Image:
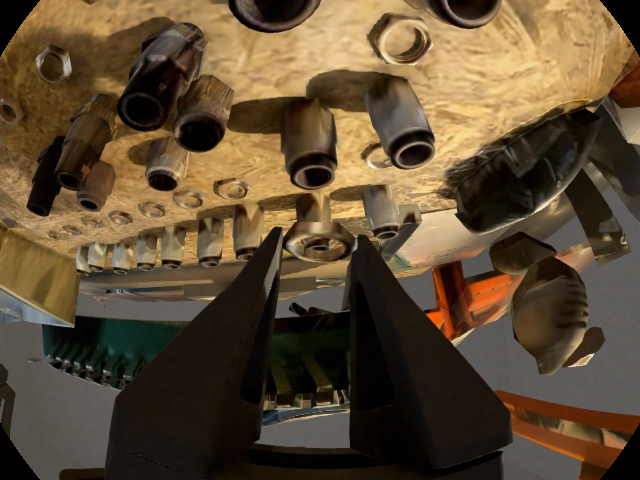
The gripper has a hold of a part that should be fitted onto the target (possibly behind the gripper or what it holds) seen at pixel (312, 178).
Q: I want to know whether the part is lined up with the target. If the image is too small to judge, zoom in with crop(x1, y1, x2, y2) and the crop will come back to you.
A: crop(250, 100, 420, 270)
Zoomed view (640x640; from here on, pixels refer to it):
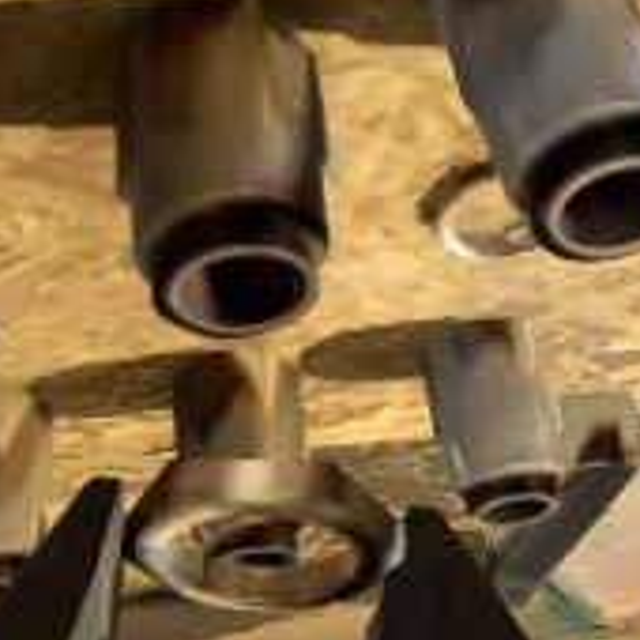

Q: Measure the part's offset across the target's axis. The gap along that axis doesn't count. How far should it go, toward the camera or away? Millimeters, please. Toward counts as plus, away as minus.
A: -9.3 mm

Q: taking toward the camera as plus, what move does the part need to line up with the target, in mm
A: -9.3 mm

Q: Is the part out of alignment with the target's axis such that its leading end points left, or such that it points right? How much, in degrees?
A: Right, 8°

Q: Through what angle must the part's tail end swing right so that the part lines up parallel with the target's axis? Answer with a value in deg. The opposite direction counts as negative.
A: 8

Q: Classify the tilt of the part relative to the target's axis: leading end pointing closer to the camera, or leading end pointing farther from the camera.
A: Farther

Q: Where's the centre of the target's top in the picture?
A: (236, 294)

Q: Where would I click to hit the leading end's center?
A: (261, 526)

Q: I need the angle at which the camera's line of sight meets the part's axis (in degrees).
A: 63°

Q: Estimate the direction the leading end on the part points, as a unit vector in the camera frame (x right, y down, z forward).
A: [0.05, -0.89, 0.46]

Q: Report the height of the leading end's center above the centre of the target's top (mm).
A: 34.2 mm

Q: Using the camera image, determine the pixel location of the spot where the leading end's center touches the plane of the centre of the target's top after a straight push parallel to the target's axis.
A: (234, 249)

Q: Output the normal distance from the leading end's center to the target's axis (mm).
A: 9.3 mm
